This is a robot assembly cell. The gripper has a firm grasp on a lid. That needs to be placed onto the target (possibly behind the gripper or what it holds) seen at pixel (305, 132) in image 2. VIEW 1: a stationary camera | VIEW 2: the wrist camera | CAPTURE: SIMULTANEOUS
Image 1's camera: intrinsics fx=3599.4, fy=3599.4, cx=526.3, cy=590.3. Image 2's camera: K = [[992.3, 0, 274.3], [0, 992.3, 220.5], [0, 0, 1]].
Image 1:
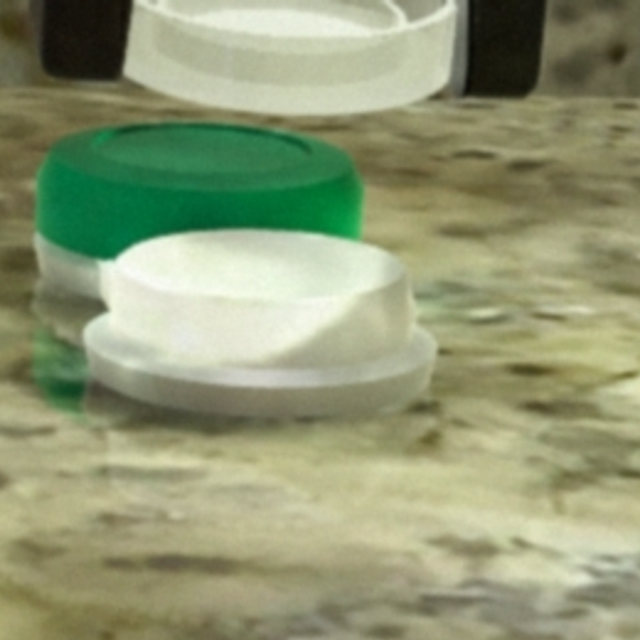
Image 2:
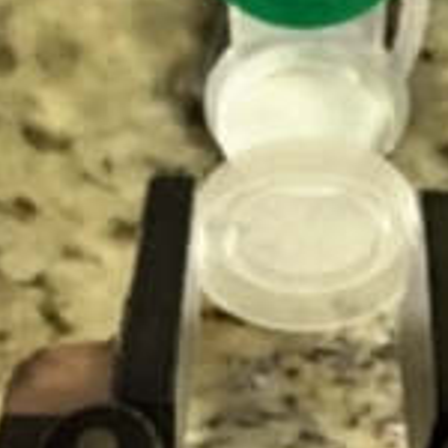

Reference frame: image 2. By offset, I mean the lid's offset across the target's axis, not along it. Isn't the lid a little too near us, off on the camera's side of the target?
No
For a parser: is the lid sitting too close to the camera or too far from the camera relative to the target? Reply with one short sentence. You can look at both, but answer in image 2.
It is too far from the camera.
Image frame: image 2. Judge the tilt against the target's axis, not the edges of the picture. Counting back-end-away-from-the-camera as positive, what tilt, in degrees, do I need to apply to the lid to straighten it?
-6 degrees
